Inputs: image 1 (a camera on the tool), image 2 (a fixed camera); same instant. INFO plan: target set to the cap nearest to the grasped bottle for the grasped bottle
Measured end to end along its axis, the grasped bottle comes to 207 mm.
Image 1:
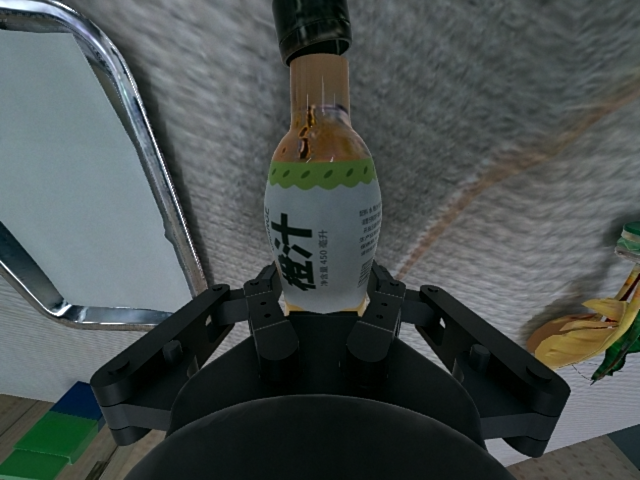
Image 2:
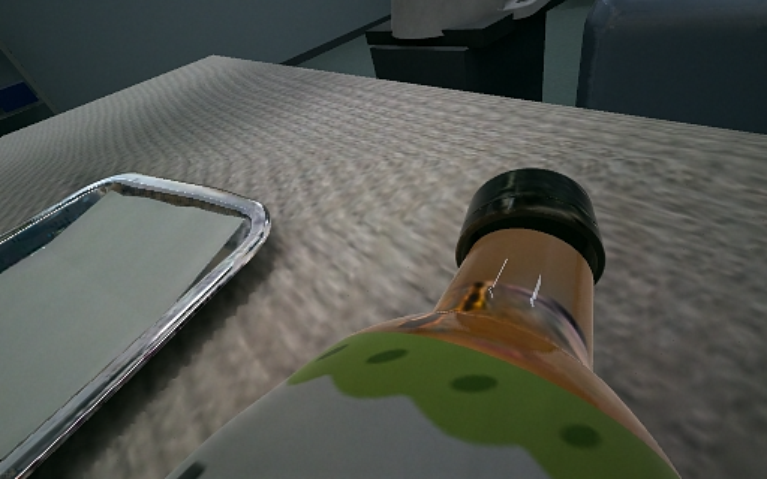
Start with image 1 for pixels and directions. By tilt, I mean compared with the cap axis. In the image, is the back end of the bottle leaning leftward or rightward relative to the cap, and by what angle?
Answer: Leftward, 10°
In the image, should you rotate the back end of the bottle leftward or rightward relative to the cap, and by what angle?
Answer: Rightward, 10°
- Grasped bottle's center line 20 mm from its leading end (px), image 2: (502, 349)
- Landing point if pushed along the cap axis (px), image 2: (525, 264)
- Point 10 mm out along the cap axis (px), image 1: (321, 83)
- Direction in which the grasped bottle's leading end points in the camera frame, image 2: [0.46, -0.63, 0.63]
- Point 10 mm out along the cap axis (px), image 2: (523, 299)
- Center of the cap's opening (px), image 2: (525, 265)
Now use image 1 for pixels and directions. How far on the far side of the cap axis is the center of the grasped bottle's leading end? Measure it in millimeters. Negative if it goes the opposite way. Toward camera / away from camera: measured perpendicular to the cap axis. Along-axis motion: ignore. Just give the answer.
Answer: -0.2
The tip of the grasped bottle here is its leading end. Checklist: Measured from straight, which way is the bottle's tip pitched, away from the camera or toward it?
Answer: The tip is pitched 2° away from the camera.
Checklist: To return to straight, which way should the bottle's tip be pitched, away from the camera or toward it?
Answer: The tip should be pitched 2° toward the camera.
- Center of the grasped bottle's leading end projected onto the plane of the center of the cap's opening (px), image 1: (317, 55)
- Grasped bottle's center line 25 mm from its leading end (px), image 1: (320, 129)
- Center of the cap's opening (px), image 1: (317, 55)
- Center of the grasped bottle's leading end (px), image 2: (525, 275)
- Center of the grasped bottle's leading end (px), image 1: (319, 64)
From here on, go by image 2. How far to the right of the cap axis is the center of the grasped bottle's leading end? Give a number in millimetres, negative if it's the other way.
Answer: 0.2
